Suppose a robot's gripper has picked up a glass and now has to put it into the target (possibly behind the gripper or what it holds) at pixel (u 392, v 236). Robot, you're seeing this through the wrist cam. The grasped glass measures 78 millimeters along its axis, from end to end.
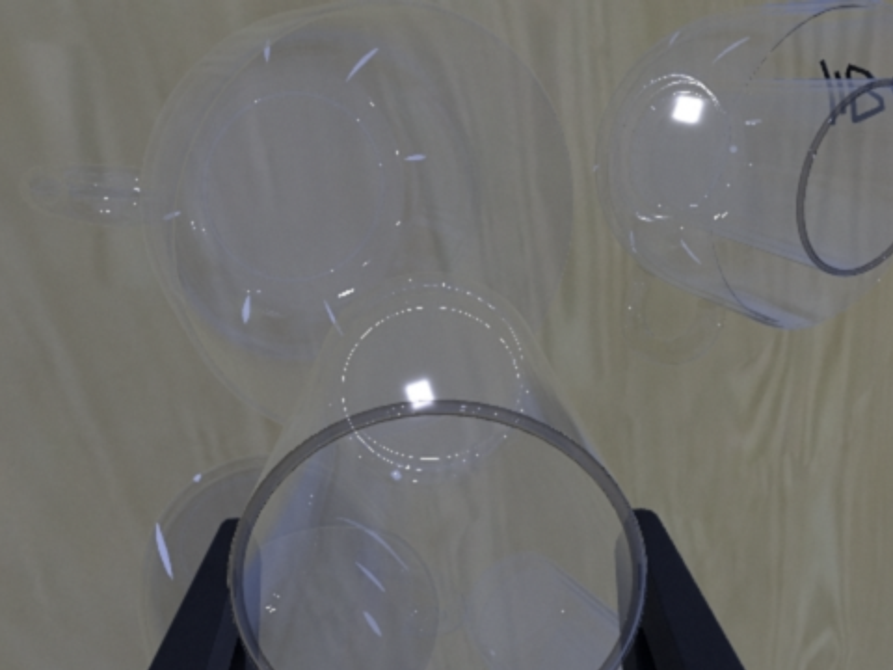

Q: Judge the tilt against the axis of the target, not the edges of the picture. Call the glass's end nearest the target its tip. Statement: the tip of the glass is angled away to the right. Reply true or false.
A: true

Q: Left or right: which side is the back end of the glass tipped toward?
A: Left

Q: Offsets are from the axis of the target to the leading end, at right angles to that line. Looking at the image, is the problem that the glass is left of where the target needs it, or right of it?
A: It's left of it.

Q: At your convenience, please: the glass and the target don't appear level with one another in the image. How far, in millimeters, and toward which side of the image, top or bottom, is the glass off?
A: Toward the bottom, 26 mm

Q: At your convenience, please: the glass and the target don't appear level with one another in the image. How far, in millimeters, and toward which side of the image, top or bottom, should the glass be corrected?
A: Toward the top, 26 mm
